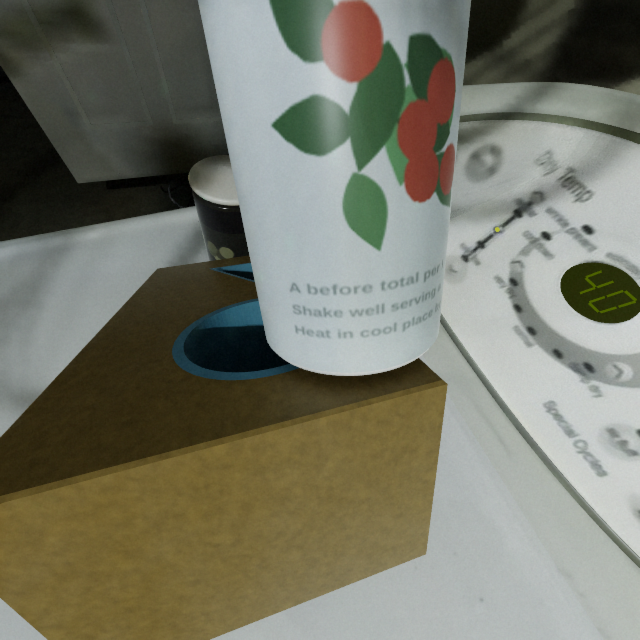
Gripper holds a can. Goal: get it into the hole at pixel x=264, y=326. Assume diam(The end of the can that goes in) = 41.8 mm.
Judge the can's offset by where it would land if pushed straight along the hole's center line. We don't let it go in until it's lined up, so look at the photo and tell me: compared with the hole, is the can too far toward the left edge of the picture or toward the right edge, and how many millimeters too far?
Toward the right edge, 22 mm
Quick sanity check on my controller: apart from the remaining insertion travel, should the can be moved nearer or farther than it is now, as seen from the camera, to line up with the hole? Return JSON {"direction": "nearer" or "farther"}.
{"direction": "farther"}
